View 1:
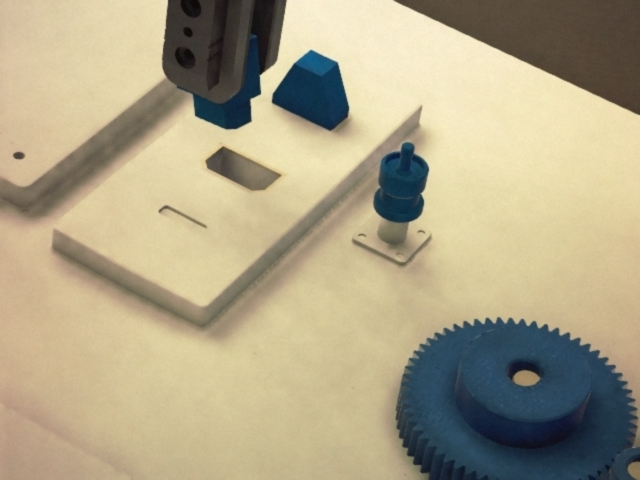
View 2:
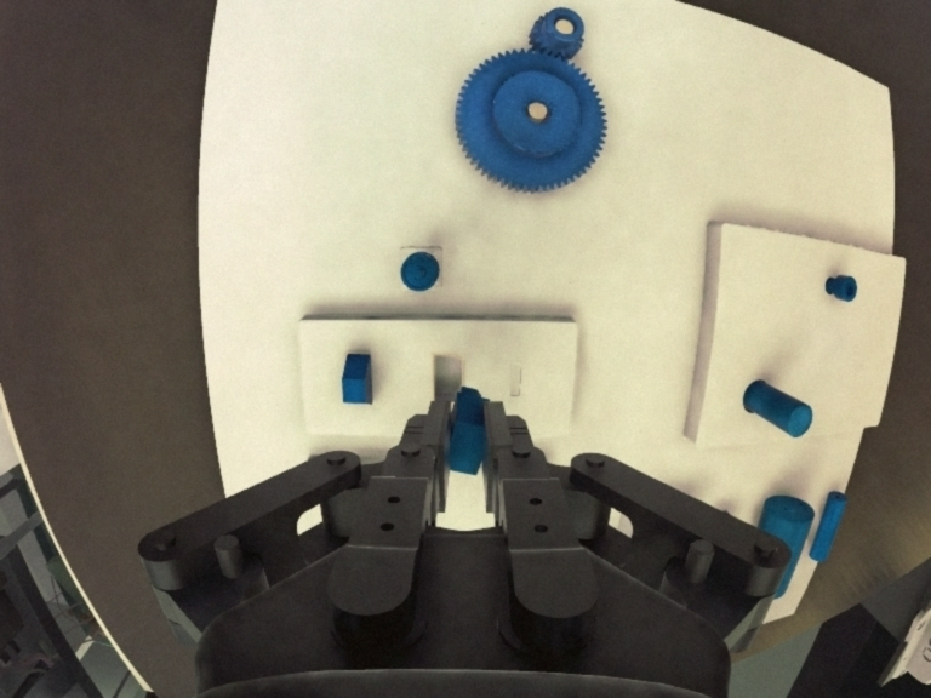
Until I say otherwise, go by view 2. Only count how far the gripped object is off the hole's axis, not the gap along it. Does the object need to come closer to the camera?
Yes.
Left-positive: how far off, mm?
-5.7 mm
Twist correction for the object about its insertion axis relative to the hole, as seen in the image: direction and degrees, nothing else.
counterclockwise 12.9°
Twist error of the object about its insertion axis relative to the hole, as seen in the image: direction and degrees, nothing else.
clockwise 12.9°
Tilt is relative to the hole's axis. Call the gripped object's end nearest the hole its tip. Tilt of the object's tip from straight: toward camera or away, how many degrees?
Toward, 13.0°
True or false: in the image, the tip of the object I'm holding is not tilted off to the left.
True
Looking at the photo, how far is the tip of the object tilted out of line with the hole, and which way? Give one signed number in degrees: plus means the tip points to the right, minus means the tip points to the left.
5.3°
